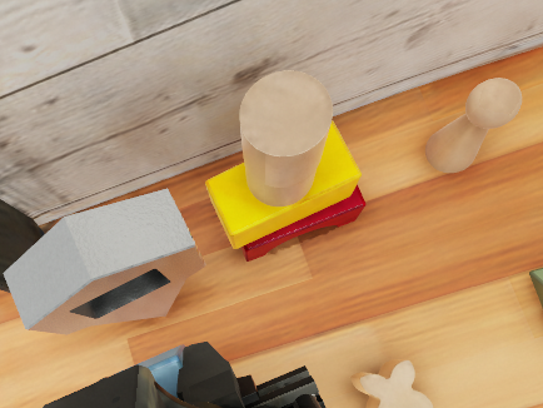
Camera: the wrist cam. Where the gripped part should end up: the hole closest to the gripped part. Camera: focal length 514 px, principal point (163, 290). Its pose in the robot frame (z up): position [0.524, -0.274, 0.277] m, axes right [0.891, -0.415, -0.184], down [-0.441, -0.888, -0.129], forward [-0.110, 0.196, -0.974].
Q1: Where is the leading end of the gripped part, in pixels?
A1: (142, 364)

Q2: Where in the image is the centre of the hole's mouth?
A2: (123, 295)

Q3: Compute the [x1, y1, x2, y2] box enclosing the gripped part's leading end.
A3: [94, 342, 184, 390]

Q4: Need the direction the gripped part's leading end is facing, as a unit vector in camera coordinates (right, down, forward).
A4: [-0.41, -0.91, 0.01]

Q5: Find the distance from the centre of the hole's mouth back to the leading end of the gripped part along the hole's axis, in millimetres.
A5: 27 mm

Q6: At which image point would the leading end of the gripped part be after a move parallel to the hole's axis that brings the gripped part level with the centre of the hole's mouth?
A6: (112, 297)

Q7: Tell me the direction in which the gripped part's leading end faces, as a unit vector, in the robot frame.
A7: [0.03, 0.98, 0.18]

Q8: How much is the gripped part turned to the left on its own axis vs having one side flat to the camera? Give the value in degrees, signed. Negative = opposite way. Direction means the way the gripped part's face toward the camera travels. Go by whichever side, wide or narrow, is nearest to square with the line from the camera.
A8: +12.6

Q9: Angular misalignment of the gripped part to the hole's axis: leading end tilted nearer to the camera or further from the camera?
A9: nearer

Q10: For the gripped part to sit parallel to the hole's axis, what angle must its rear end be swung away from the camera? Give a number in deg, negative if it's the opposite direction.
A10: -10.5

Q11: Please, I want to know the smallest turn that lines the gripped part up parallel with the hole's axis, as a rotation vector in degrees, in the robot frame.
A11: [-10, 0, 2]

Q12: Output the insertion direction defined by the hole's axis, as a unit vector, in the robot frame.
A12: [0.00, 1.00, 0.00]

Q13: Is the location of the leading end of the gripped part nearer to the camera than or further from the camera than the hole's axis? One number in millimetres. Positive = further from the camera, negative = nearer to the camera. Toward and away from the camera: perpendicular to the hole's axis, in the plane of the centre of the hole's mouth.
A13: -5

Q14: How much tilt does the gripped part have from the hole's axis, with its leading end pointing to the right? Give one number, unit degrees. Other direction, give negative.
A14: -0.3

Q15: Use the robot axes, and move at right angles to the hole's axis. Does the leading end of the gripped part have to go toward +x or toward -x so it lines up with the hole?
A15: +x

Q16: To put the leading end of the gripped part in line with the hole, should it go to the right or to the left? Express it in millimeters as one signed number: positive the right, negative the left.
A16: +4

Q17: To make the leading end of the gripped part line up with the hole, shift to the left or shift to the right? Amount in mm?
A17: right, 4 mm

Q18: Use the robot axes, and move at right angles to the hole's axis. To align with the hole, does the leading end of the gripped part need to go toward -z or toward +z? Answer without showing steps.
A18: -z
